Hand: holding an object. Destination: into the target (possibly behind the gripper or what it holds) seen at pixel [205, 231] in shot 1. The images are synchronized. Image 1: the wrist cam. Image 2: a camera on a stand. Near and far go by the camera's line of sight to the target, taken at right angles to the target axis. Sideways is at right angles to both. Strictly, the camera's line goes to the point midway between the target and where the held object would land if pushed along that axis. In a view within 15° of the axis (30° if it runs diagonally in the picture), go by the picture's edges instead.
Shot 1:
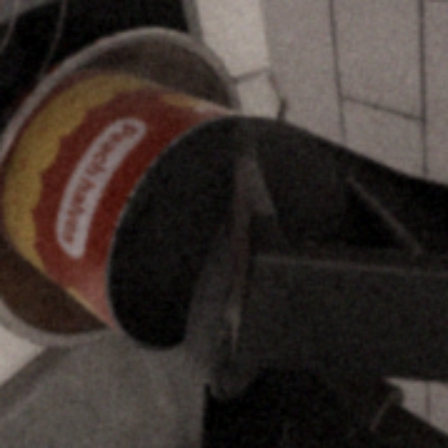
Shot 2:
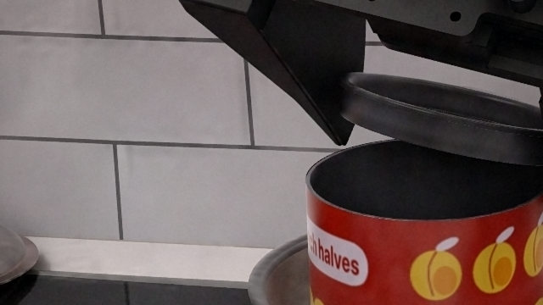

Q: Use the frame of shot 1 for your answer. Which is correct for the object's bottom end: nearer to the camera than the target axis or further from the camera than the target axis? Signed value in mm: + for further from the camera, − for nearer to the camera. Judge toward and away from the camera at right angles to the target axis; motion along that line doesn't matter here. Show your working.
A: Shot 1: leading end at (247, 257), target at (205, 231)
Shot 2: leading end at (452, 137), target at (427, 178)
Let g be the gap along the axis, d the offset away from shot 1's camera, and s the offset downward in shot 1
s ≈ 0.7 mm
In shot 1 it looks 12.7 mm out along the axis: 0.8 g + 0.61 d = 12.7
In shot 2 it looks 6.8 mm across the axis (right is positive): 0.92 d + 0.39 s = 6.8
Solving: g = 10.5 mm, d = 7.1 mm
So: 7.1

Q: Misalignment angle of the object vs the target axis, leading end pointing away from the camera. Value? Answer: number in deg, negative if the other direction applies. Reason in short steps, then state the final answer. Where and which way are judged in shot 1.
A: If it were straight, the object would be seen about 57° from end-on
It's seen about 73° from end-on
Its tail end leans 73 - 57 = 16° further from the camera, so its leading end points nearer to the camera
So: -16
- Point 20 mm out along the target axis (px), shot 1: (263, 263)
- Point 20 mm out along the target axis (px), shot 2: (425, 106)
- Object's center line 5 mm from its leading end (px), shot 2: (456, 119)
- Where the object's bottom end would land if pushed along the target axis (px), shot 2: (453, 174)
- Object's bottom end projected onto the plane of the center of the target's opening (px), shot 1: (218, 241)
